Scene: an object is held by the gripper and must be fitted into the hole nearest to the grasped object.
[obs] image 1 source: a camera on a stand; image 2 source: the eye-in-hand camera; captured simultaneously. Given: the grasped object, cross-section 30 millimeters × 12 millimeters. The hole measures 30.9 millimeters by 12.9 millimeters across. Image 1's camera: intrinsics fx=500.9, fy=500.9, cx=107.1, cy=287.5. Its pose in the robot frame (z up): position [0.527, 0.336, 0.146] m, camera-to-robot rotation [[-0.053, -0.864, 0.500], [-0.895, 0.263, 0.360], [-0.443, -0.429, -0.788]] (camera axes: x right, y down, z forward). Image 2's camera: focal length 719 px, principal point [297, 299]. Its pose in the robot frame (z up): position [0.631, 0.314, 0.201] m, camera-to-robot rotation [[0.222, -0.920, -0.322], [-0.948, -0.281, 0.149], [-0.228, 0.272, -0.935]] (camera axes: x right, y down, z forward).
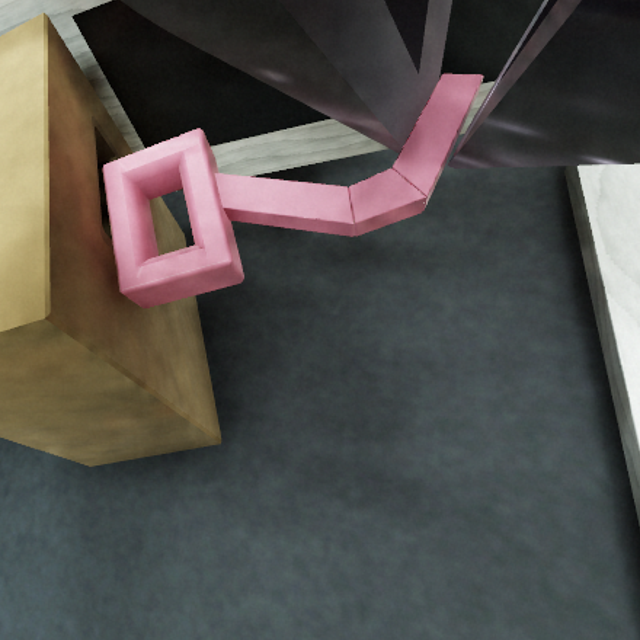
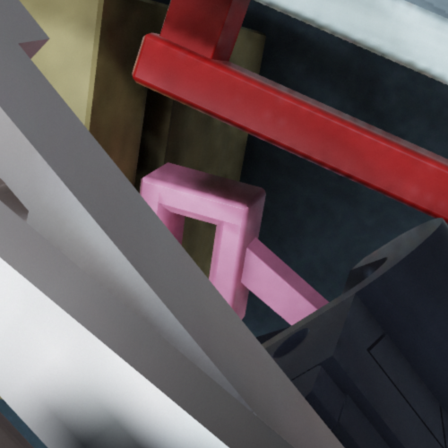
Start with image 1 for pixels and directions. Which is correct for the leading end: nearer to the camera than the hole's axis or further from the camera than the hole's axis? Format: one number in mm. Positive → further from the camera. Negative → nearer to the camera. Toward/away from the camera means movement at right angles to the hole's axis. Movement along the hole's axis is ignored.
-10.6
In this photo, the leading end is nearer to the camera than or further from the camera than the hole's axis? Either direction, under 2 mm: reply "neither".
nearer
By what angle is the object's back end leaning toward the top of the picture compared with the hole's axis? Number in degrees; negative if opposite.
-1.0
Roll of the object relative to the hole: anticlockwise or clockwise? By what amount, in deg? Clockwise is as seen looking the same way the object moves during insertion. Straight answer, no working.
9.2° anticlockwise
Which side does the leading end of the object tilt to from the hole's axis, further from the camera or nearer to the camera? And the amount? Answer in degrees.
0.3° further
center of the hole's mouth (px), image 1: [110, 190]
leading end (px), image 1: [120, 237]
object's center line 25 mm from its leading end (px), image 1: [238, 198]
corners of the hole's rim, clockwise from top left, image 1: [94, 123], [117, 158], [128, 259], [102, 229]
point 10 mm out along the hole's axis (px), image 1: [151, 174]
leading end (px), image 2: [146, 237]
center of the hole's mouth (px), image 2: [151, 163]
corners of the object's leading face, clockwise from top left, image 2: [138, 175], [165, 159], [152, 289], [127, 313]
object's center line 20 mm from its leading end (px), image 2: [237, 263]
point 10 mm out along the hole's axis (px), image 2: [197, 175]
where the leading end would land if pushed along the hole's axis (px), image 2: [138, 235]
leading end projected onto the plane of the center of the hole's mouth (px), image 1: [113, 239]
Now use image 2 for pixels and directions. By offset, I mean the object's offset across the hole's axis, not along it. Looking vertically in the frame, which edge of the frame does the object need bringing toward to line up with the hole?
The top edge
